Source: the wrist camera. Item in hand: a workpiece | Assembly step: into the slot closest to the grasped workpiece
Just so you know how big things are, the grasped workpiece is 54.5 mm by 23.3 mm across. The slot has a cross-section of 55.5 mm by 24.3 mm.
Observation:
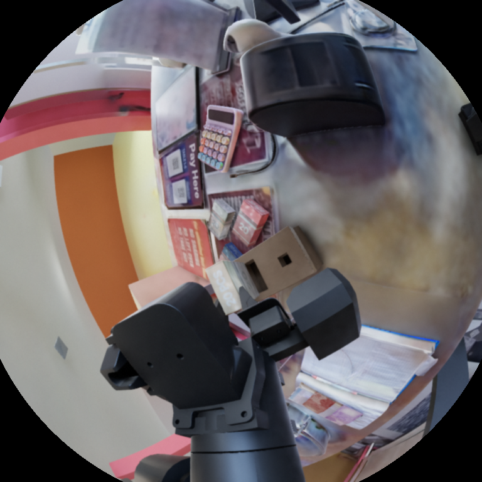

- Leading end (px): [245, 282]
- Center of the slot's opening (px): [254, 276]
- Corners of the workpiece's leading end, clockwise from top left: [230, 269], [243, 262], [260, 295], [246, 301]
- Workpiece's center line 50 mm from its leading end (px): [234, 285]
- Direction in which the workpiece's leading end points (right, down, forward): [0.28, 0.14, 0.95]
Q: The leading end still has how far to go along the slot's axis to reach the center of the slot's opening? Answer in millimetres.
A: Can't tell exactly at this size: probably 27 to 59 mm. A closer look would settle it.
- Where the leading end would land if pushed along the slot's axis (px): [255, 279]
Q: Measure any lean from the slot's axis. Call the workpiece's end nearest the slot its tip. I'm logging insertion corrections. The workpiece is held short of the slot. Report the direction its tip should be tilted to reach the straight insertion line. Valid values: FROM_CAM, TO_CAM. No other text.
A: TO_CAM
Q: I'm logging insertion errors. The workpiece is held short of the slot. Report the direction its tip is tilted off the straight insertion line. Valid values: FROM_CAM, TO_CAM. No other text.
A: FROM_CAM
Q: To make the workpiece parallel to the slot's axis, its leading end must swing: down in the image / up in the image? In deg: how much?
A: 0°
